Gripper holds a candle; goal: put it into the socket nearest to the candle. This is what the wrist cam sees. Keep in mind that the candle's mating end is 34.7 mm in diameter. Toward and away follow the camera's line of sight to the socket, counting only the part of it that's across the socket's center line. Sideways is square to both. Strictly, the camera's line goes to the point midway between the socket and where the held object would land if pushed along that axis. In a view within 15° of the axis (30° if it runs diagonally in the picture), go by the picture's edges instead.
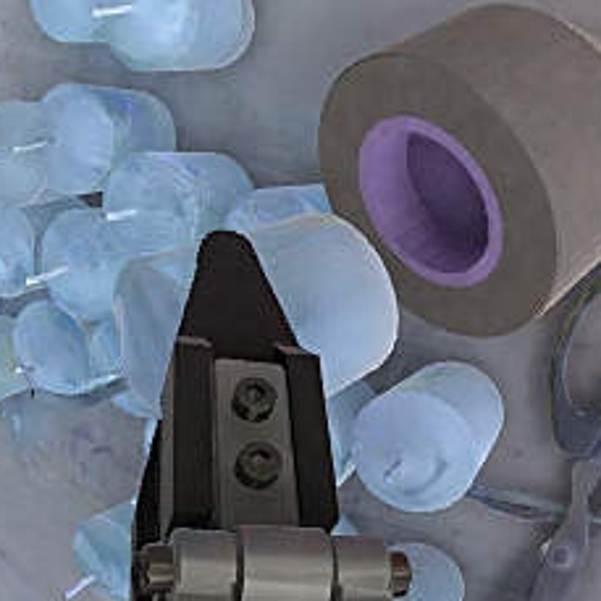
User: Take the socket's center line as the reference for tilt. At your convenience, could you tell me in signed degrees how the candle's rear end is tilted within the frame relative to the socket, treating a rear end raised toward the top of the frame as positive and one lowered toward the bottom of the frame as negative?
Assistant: +8°

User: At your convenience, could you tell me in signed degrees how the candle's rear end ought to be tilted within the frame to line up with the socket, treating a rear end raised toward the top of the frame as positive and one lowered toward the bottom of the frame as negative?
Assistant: -8°

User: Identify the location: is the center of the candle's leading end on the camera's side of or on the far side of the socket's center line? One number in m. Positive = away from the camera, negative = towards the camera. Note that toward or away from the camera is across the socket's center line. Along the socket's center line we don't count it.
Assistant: -0.0063

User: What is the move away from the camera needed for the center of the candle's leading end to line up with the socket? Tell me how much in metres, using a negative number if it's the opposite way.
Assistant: 0.0063

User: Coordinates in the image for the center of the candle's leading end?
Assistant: [342, 290]

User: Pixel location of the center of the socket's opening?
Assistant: [426, 204]

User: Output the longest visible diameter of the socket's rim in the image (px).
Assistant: 157 px

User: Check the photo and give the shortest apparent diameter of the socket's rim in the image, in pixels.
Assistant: 100 px

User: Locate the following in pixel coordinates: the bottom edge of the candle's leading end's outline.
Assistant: [380, 364]

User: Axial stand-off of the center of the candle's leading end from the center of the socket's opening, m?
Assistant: 0.0348 m

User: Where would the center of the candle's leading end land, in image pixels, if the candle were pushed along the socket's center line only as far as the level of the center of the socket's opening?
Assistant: [454, 214]
